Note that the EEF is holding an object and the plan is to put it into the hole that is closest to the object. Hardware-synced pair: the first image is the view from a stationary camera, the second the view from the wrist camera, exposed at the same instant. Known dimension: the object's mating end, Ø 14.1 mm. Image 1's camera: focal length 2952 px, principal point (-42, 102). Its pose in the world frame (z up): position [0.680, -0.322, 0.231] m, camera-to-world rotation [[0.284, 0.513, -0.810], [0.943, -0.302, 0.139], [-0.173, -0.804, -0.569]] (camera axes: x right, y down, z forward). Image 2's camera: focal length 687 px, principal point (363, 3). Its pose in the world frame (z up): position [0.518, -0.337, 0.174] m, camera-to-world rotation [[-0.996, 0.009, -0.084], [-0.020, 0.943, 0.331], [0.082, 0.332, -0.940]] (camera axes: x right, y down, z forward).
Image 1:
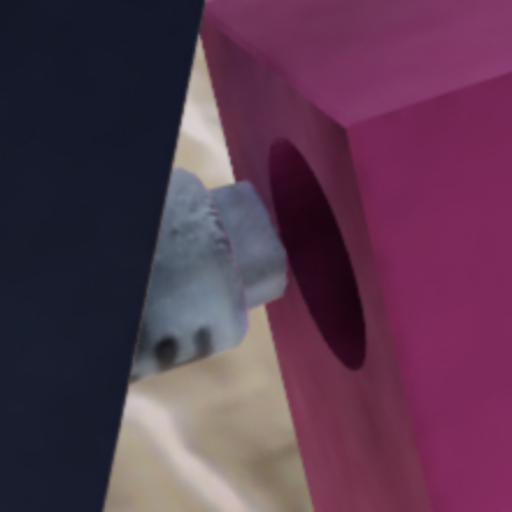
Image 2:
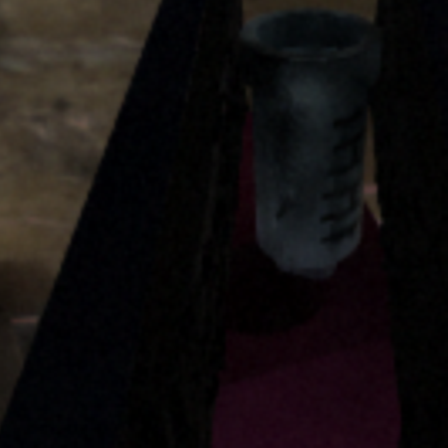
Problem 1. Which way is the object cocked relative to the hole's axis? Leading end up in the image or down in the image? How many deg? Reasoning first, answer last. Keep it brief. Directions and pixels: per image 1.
Leading end at (269, 236)
10 mm back along its center line: (140, 278)
If it were straight, that would be at (141, 279)
The difference has a component of 0.7 px up in the image
At about 13.87 px/mm, that's 0.7 / 13.87 = 0.1 mm
Its rear end leans asin(0.1 / 10) = 1° that way, so its leading end points down in the image
Answer: Down, 1°
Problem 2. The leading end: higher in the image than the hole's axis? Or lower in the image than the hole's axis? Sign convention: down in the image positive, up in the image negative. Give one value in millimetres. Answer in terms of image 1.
-2.2
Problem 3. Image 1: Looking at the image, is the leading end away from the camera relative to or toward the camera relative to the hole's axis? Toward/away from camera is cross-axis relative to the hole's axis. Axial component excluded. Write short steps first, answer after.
Image 1: leading end at (269, 236), hole at (316, 253)
Image 2: leading end at (309, 262), hole at (266, 283)
Let g be the gap along the axis, d the offset away from image 1's camera, and s the offset downward in image 1
s ≈ -2.2 mm
In image 1 it looks 2.8 mm out along the axis: 0.97 g + 0.24 d = 2.8
In image 2 it looks 5.8 mm across the axis (right is positive): 0.81 d - 0.58 s = 5.8
Solving: g = 1.5 mm, d = 5.6 mm
Answer: Away
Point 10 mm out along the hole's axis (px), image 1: (184, 297)
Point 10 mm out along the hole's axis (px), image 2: (263, 219)
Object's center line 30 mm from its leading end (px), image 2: (310, 57)
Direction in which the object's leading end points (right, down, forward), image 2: [-0.03, 0.94, 0.33]
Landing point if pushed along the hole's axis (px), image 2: (309, 271)
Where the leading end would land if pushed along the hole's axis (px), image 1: (288, 230)
